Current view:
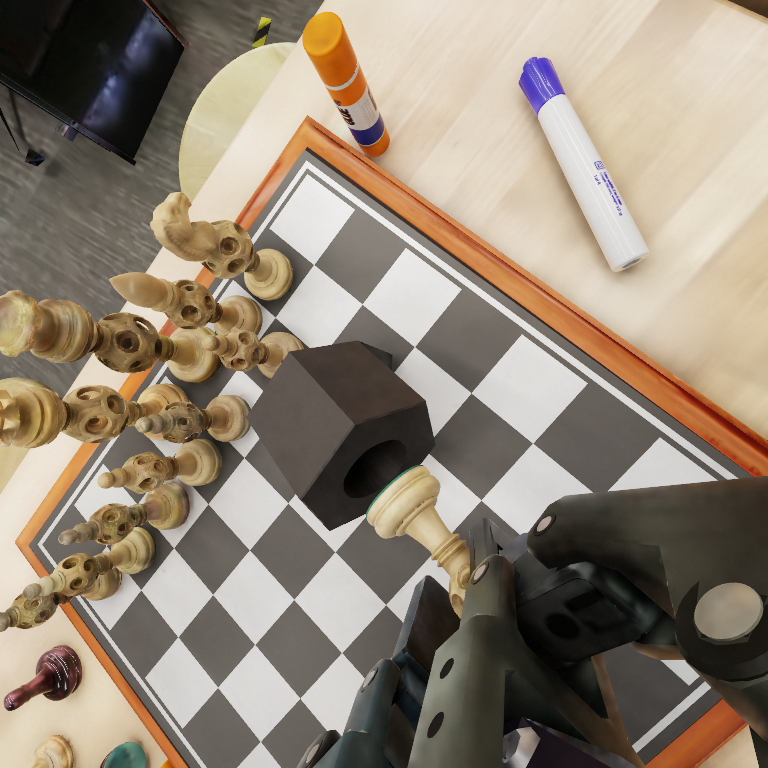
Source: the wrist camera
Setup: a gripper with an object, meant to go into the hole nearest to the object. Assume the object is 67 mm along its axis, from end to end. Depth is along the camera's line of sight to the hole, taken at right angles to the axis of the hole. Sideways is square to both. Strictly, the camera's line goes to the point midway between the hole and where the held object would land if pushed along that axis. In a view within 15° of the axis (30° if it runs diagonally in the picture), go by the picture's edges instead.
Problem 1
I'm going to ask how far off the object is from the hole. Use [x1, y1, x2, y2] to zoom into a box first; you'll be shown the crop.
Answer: [270, 400, 470, 600]
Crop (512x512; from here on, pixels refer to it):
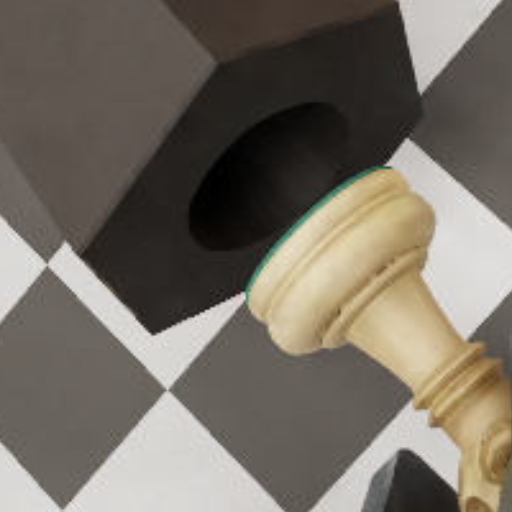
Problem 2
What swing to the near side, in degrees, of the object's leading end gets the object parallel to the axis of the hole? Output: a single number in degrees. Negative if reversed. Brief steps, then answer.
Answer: If it were straight, the object would be seen about 66° from end-on
It's seen about 75° from end-on
Its back end leans 75 - 66 = 9° to the far side, so its leading end points to the near side
Answer: -9
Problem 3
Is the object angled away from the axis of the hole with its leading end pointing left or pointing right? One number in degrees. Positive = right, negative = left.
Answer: 0
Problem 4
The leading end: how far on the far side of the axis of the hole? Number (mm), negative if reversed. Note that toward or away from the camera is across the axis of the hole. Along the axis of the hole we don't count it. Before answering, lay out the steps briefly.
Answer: Leading end at (320,233), hole at (273,177)
Gap along the axis ≈ 11.8 mm
Pushed straight in, it lands at (271,175)
Its miss has a component of 2.4 px to the near side
Scale that way ≈ 3.34 px/mm
Offset = 2.4 / 3.34 = 0.7 mm
Answer: -0.7
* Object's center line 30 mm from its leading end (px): (477,413)
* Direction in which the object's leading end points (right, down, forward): [-0.64, -0.62, 0.46]
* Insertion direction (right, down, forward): [-0.59, -0.55, 0.59]
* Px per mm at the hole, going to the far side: 3.3
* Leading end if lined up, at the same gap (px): (322,234)
